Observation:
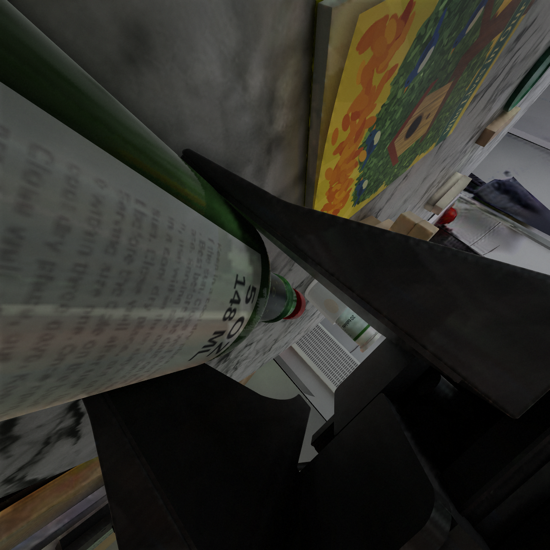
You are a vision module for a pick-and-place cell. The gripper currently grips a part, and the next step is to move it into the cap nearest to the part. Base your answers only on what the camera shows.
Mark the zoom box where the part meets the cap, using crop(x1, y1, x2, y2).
crop(210, 240, 340, 370)
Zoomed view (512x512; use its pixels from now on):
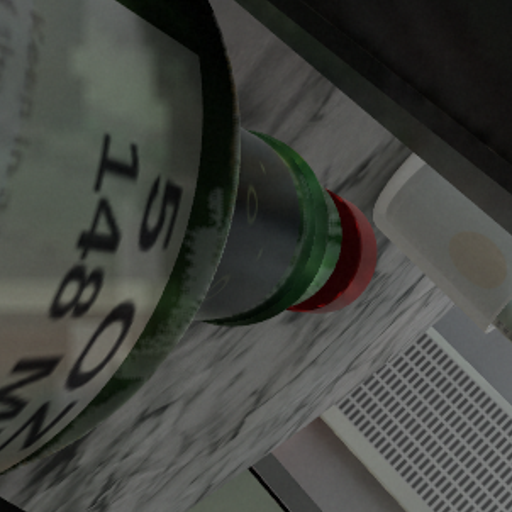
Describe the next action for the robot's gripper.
Shift the part 4 mm farther from the camera. Then slide it straight in.
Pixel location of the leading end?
(271, 236)
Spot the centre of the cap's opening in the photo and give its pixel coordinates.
(299, 246)
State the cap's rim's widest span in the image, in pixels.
124
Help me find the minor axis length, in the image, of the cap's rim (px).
117
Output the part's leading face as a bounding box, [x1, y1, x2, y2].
[205, 165, 341, 309]
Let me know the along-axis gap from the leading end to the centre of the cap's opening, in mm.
27
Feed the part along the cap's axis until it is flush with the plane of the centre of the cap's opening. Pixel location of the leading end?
(318, 251)
